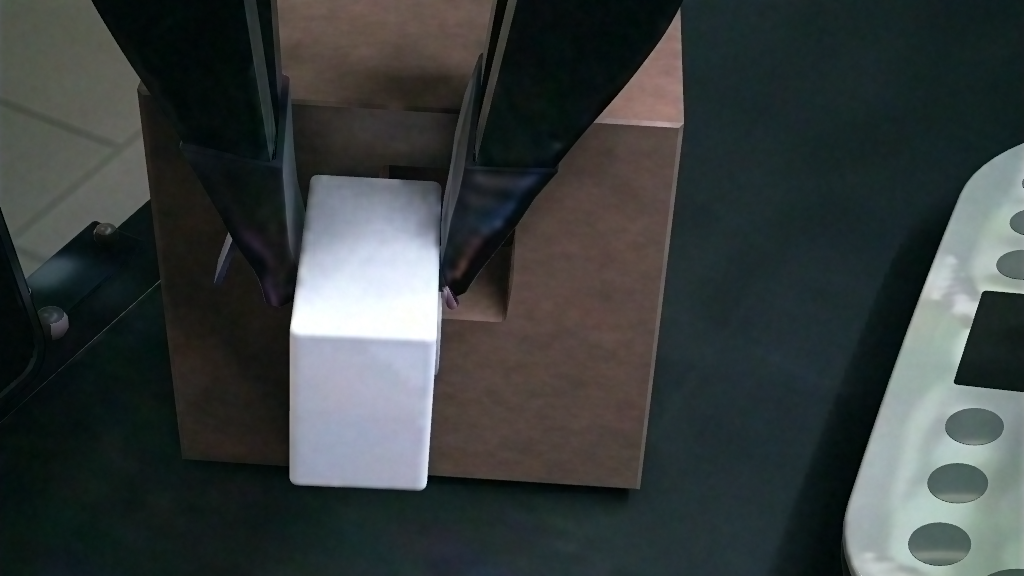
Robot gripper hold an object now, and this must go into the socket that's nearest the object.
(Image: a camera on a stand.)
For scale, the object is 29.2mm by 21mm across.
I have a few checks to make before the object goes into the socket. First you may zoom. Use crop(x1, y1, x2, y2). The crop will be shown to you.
crop(180, 0, 700, 520)
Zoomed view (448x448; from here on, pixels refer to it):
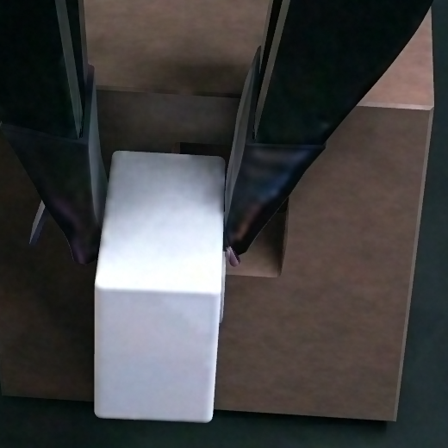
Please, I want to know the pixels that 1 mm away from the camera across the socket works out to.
4.3
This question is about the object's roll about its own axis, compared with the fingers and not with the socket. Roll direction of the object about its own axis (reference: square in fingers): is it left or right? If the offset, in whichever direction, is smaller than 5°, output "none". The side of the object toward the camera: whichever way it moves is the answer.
none
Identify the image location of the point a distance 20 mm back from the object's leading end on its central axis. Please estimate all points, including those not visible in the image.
x=160, y=290
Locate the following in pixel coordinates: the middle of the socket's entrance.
x=228, y=212
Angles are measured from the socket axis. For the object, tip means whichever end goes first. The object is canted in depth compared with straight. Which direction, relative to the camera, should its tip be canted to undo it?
Toward the camera
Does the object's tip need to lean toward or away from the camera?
It needs to lean toward the camera.
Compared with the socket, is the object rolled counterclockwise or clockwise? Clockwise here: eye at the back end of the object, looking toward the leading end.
clockwise
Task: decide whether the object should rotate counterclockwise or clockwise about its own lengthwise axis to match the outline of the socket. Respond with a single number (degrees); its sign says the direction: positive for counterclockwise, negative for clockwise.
2
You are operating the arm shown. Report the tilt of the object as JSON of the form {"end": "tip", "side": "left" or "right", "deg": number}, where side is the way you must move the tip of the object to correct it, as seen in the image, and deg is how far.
{"end": "tip", "side": "right", "deg": 4}
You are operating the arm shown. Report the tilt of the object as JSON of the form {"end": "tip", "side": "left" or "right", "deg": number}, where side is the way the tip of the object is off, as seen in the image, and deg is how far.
{"end": "tip", "side": "left", "deg": 4}
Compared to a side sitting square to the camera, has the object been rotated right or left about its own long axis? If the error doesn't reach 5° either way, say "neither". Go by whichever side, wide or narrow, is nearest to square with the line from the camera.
neither
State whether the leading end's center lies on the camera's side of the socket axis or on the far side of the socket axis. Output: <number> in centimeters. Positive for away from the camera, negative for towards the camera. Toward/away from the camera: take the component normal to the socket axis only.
-0.05
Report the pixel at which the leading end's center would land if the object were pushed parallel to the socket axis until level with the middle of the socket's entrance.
x=170, y=200
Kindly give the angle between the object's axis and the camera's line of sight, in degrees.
37
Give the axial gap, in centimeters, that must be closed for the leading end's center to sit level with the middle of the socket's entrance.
0.52 cm
